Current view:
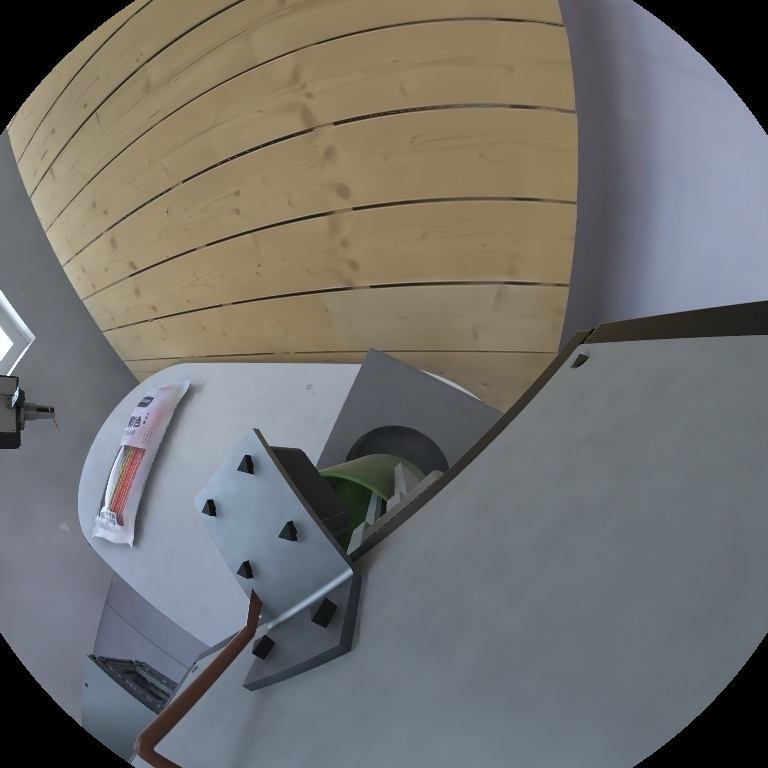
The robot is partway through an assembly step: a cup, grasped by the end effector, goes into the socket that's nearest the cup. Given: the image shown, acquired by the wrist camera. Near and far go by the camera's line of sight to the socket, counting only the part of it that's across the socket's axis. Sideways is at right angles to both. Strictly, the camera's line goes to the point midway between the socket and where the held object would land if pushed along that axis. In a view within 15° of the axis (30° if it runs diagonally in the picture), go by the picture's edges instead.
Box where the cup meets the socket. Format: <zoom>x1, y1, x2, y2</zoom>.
<zoom>280, 380, 560, 660</zoom>
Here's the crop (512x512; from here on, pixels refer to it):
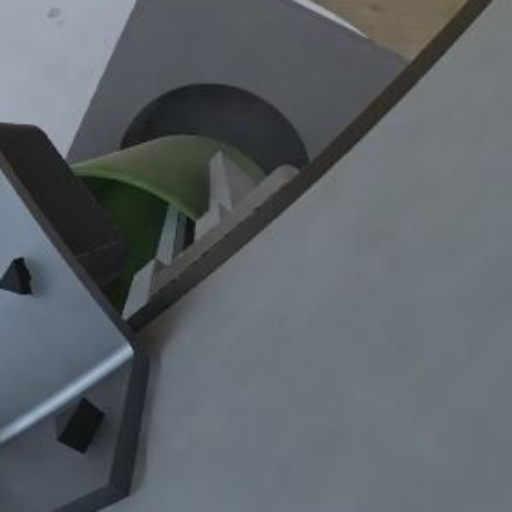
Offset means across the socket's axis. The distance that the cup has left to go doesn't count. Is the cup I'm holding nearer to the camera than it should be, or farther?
It's farther than it should be.
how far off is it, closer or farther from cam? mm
farther, 19.7 mm
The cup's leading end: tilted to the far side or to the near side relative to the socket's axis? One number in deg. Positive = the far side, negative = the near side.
7.0
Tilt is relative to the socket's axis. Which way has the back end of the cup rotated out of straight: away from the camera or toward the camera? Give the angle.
Toward the camera, 7.0°
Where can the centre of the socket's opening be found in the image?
[210, 181]
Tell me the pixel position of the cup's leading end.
[187, 230]
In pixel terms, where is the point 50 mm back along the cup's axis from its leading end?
[147, 270]
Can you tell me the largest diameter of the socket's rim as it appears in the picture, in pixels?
198 px
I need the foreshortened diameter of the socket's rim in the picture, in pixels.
183 px
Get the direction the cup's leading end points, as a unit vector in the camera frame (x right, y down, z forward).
[0.24, 0.12, 0.96]
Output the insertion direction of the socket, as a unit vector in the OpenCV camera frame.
[0.24, -0.02, 0.97]
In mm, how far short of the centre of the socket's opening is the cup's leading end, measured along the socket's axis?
8.2 mm
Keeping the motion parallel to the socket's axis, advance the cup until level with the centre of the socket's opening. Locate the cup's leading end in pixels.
[192, 223]
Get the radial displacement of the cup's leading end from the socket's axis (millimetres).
19.9 mm
